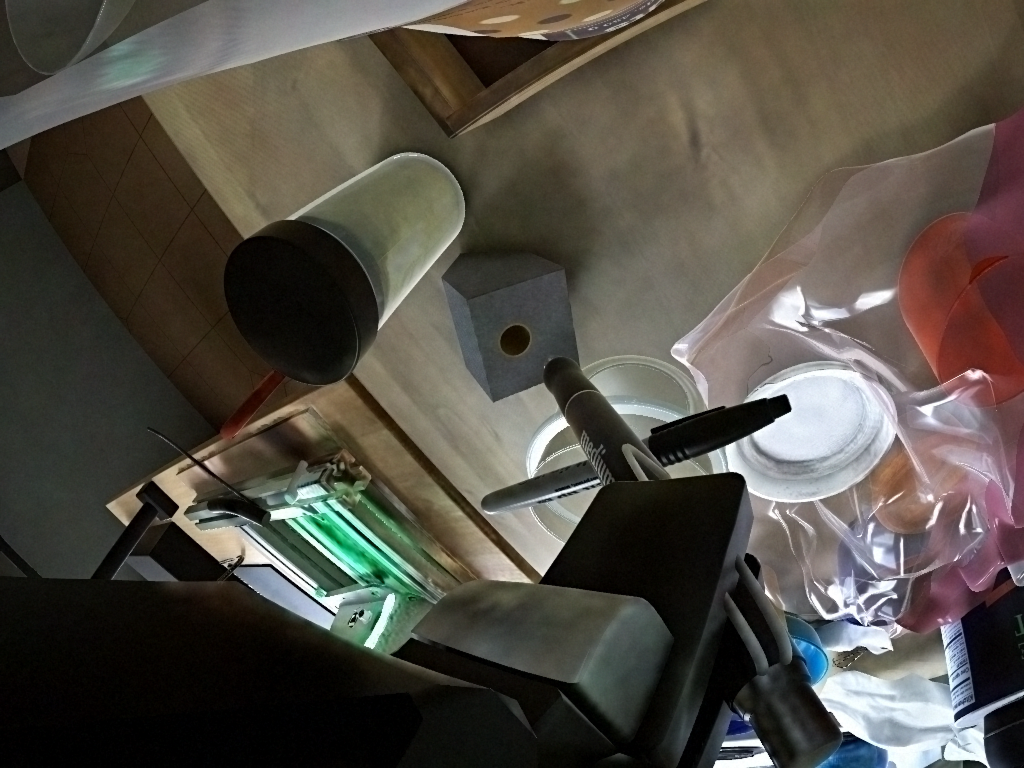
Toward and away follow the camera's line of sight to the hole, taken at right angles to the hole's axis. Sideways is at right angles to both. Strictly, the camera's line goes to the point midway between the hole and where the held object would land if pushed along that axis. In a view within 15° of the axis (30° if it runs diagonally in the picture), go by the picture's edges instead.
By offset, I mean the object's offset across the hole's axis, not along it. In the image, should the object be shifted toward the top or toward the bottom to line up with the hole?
Toward the bottom
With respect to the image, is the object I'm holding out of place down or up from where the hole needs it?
up
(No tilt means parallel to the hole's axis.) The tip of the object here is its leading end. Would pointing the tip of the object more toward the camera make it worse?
No
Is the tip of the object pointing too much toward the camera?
No
